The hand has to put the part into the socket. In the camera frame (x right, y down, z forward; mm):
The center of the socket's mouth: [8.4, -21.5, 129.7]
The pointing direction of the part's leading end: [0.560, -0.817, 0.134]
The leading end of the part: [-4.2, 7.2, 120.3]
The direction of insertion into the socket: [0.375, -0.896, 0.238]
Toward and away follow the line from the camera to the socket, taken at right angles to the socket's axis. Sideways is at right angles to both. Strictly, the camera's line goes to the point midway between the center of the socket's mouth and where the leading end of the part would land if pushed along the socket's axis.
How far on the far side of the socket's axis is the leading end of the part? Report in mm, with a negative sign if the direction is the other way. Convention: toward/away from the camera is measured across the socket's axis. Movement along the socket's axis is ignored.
-1.6
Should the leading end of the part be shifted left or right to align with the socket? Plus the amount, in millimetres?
right, 0.6 mm
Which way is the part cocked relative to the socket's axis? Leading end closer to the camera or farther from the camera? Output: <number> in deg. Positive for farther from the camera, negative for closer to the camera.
-6
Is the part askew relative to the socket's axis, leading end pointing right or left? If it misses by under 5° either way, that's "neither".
right
